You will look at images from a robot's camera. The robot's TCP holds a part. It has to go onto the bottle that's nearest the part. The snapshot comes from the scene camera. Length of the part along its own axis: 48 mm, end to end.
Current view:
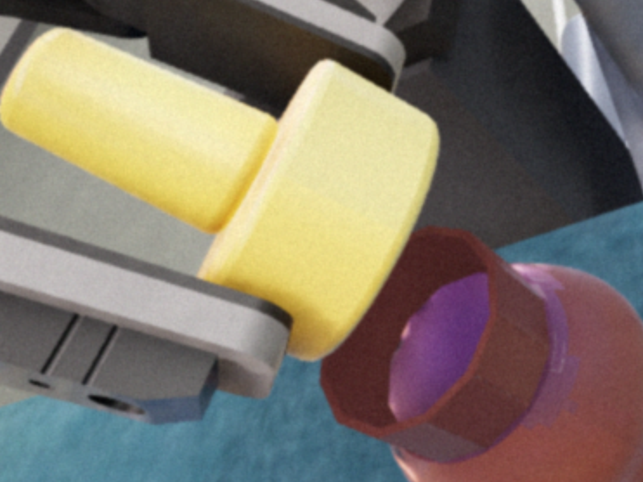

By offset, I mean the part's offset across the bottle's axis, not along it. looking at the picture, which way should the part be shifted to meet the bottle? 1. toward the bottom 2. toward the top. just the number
1
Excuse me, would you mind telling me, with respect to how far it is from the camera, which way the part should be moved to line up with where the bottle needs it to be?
Nearer the camera
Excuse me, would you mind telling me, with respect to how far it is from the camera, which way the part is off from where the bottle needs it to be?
Too far from the camera
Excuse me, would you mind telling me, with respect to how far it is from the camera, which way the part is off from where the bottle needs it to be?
Too far from the camera
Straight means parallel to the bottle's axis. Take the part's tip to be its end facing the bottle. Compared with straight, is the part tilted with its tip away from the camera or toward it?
It's tilted with its tip toward the camera.
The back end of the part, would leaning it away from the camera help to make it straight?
No
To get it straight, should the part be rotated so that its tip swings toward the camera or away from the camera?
Away from the camera
